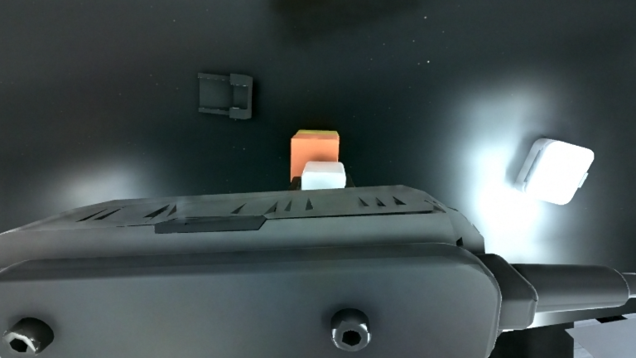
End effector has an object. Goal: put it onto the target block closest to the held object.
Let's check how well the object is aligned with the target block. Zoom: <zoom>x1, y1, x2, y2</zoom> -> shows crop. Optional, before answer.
<zoom>250, 110, 380, 240</zoom>
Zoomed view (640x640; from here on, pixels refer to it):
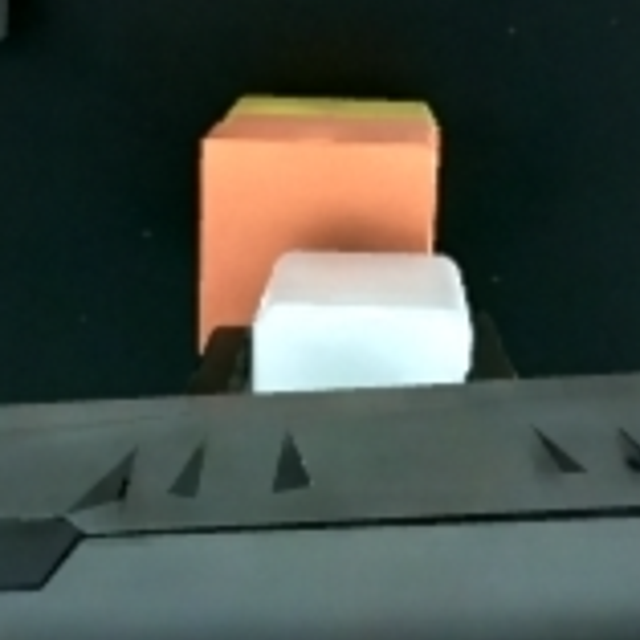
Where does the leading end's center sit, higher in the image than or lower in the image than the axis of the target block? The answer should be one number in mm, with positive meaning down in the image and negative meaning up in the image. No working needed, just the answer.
+14
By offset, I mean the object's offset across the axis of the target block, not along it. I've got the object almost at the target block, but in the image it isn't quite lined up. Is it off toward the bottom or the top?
bottom
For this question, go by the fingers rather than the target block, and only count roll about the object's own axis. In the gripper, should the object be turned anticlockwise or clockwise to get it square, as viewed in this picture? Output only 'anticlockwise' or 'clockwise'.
anticlockwise
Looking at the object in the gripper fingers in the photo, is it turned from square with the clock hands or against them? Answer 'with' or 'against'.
with
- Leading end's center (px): [363, 360]
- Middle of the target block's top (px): [315, 261]
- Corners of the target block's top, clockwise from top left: [200, 134], [438, 143], [424, 382], [198, 373]
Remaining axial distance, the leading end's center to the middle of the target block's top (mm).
Hard to tell when looking along the axis: probably 0 to 10 mm. A side view would help.
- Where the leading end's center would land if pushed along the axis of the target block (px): [363, 355]
